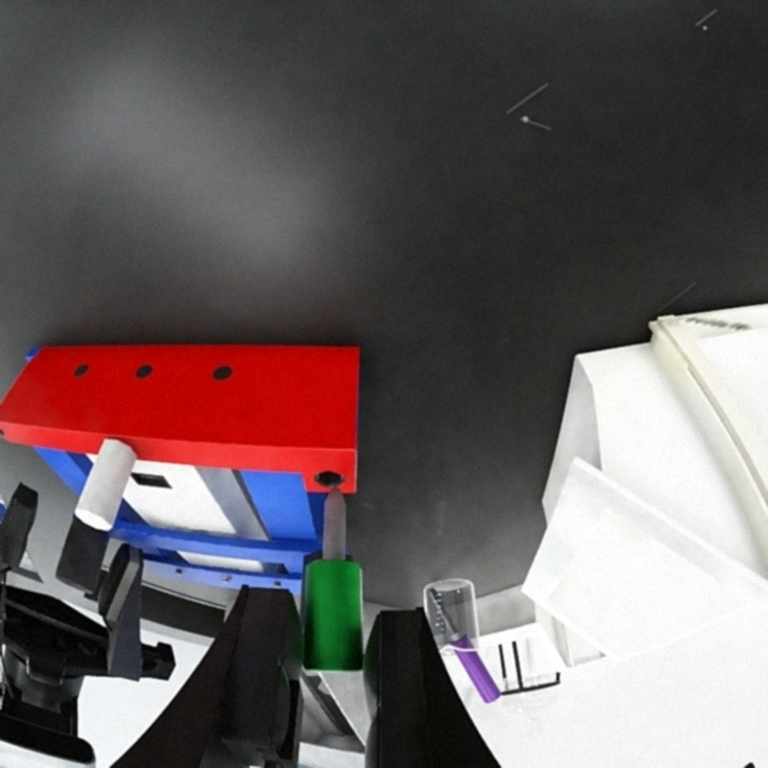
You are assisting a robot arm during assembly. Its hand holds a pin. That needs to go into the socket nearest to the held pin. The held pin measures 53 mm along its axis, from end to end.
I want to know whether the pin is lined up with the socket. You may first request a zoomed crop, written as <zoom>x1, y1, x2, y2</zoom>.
<zoom>230, 440, 400, 610</zoom>
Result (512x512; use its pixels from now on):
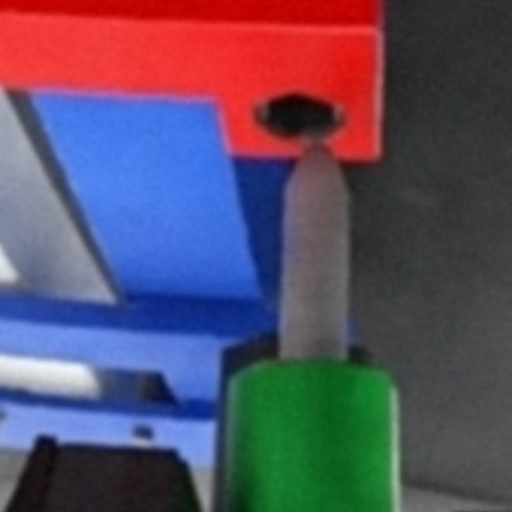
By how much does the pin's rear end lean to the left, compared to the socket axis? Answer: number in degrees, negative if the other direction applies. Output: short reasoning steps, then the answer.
Leading end at (317, 146)
30 mm back along its center line: (313, 442)
If it were straight, that would be at (304, 440)
The difference has a component of 8.6 px to the right
At about 11.59 px/mm, that's 8.6 / 11.59 = 0.7 mm
Its rear end leans asin(0.7 / 30) = 1° that way, so its leading end points to the left
=> -1
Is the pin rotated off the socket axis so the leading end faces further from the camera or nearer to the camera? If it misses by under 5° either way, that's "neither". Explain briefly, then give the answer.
Leading end at (317, 146)
30 mm back along its center line: (313, 442)
If it were straight, that would be at (304, 440)
The difference has a component of 1.4 px further from the camera
At about 2.85 px/mm, that's 1.4 / 2.85 = 0.5 mm
Its rear end leans asin(0.5 / 30) = 1° that way, so its leading end points nearer to the camera
=> neither
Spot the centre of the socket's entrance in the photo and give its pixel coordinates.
(298, 119)
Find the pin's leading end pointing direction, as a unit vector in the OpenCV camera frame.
[-0.04, -0.72, 0.69]
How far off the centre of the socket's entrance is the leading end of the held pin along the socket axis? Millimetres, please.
3.1 mm
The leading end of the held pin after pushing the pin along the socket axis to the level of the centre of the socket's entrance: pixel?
(319, 120)
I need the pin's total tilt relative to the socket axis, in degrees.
2°
